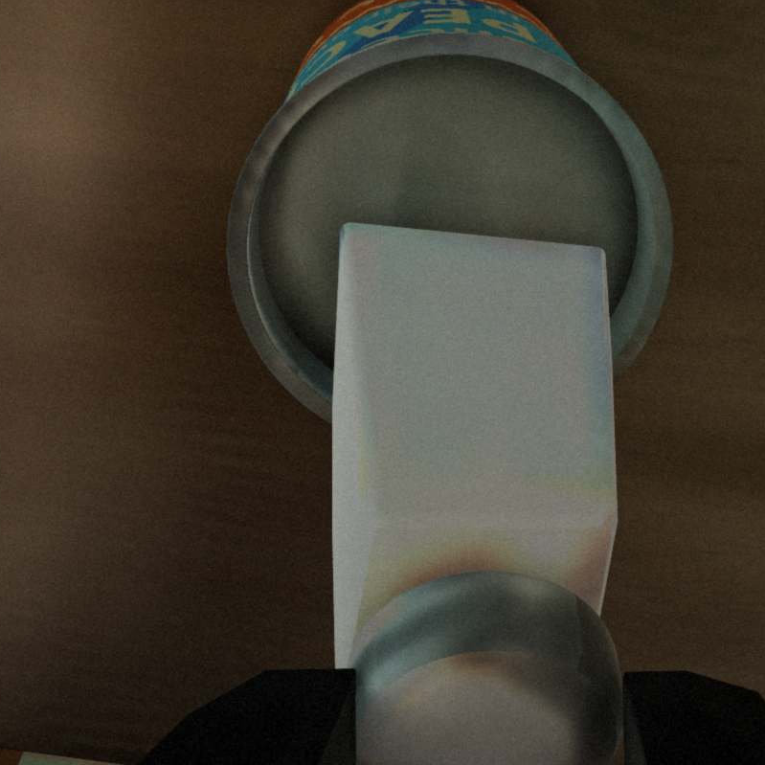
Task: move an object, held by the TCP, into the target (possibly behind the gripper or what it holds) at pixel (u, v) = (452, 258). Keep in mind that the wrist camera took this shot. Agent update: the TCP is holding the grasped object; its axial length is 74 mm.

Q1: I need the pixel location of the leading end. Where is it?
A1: (460, 331)
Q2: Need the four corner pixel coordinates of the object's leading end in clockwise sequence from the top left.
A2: (342, 219), (605, 245), (565, 430), (324, 410)
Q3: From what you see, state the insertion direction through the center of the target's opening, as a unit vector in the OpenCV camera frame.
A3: [-0.05, -0.36, 0.93]
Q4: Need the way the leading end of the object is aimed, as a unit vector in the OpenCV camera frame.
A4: [-0.05, -0.48, 0.87]
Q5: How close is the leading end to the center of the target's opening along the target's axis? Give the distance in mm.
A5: 7 mm
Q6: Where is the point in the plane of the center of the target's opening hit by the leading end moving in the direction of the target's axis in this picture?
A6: (458, 313)
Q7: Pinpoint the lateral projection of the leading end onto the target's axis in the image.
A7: (453, 274)
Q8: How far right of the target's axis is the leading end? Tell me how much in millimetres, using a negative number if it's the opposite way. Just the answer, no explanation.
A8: 0
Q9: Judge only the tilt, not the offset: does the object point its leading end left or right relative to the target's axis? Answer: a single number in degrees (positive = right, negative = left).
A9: 0.8
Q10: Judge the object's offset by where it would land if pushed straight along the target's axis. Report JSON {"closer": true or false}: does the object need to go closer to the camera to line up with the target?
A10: {"closer": true}
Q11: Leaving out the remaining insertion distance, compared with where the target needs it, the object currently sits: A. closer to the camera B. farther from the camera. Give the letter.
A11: B
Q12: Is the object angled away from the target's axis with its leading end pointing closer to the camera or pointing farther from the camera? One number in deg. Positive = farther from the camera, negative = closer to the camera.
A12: -7.9
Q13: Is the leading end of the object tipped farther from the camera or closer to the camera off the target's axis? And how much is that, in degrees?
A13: 7.9° closer
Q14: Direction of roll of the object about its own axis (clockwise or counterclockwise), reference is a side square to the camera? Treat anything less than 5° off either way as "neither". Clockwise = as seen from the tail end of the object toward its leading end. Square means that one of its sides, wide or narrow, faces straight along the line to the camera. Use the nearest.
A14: clockwise
